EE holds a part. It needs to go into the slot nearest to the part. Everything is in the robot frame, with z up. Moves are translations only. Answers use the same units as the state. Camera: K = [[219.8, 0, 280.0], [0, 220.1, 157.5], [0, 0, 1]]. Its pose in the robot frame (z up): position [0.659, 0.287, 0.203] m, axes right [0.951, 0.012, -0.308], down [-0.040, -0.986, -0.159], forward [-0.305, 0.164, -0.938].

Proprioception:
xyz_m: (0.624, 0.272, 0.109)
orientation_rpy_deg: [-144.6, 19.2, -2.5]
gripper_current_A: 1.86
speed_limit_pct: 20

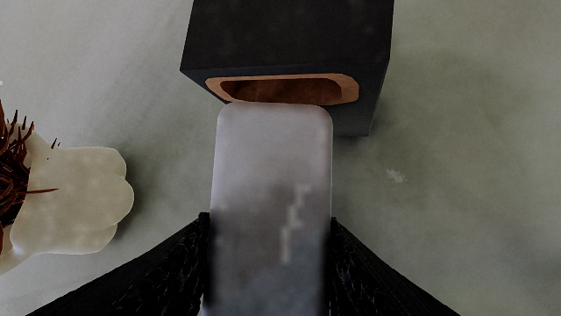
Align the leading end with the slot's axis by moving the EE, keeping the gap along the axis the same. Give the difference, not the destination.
(0.002, 0.000, 0.005)
